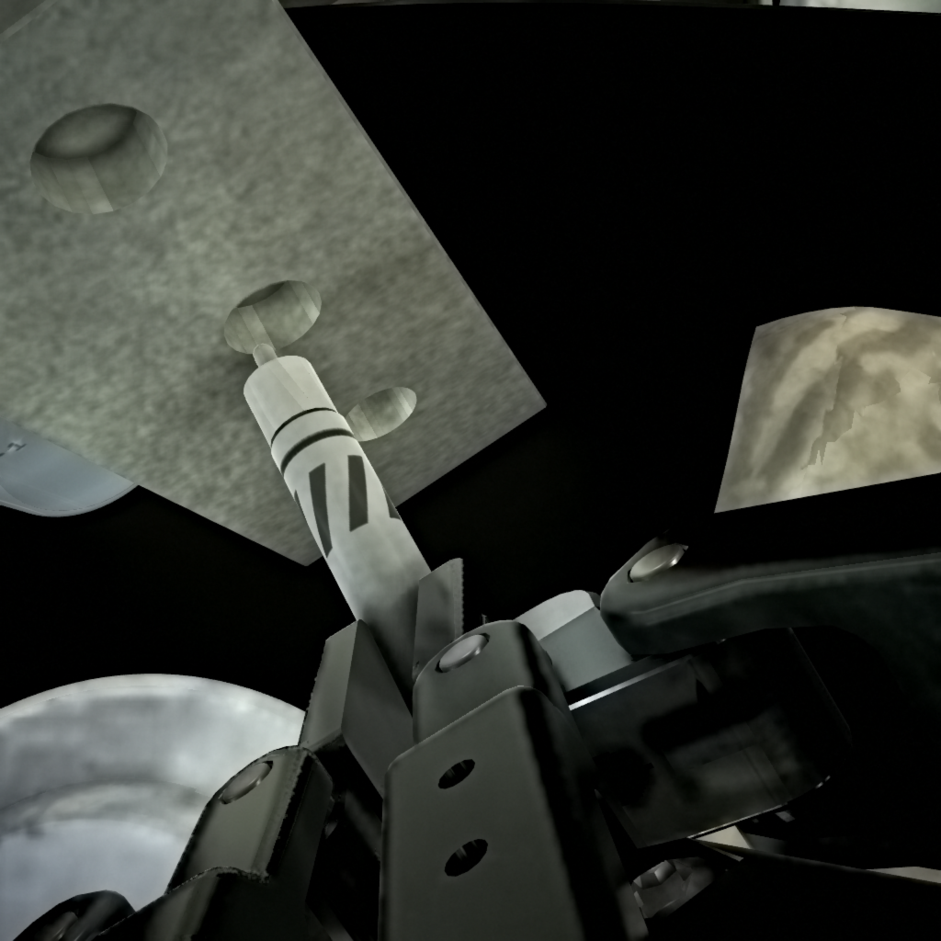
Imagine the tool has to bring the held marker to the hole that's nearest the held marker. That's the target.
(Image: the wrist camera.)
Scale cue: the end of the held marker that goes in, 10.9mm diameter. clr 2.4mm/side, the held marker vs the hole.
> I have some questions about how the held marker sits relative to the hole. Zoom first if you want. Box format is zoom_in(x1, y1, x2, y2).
zoom_in(100, 180, 510, 590)
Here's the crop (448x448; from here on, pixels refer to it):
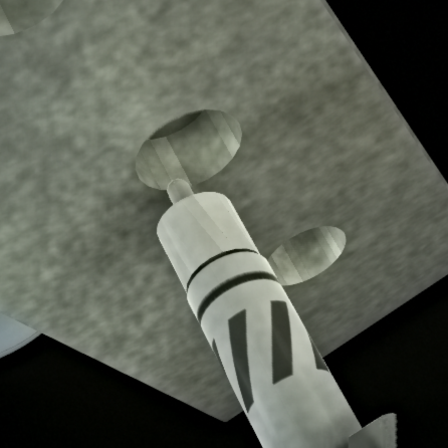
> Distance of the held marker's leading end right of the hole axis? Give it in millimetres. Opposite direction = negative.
-3.9
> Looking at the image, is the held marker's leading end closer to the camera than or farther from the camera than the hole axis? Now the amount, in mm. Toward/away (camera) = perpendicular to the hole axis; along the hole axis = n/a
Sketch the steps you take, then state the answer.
Leading end at (174, 182), hole at (189, 151)
Gap along the axis ≈ 2.4 mm
Pushed straight in, it lands at (167, 169)
Its miss has a component of 6.7 px farther from the camera
Scale that way ≈ 4.34 px/mm
Offset = 6.7 / 4.34 = 1.5 mm
Answer: 1.5 mm farther
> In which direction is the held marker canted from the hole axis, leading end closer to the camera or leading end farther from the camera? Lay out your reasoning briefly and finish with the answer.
If it were straight, the held marker would be seen about 54° from end-on
It's seen about 52° from end-on
Its rear end leans 54 - 52 = 2° closer to the camera, so its leading end points farther from the camera
Answer: Farther
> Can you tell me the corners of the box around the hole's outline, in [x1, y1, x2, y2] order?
[135, 109, 241, 189]
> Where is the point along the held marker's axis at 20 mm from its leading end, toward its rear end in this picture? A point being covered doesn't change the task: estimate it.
(232, 289)
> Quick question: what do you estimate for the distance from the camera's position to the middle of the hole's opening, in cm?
16.6 cm
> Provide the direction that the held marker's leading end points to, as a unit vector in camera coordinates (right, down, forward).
[-0.47, -0.76, 0.44]
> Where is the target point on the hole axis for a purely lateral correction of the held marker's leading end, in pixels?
(196, 163)
